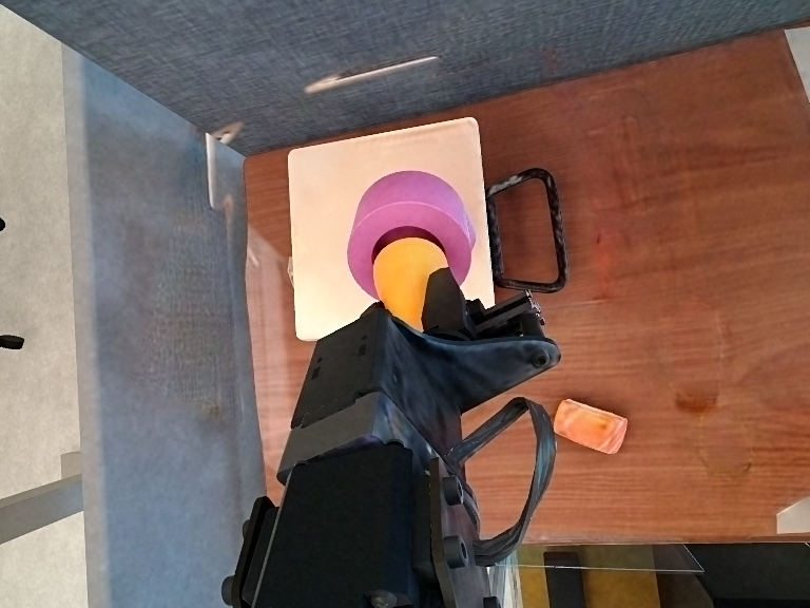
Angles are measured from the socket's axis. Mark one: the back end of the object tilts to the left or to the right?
right
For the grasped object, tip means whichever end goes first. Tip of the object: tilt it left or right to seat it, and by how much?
Right by 8°
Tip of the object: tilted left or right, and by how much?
Left by 8°
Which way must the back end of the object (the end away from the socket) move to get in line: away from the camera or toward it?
Toward it
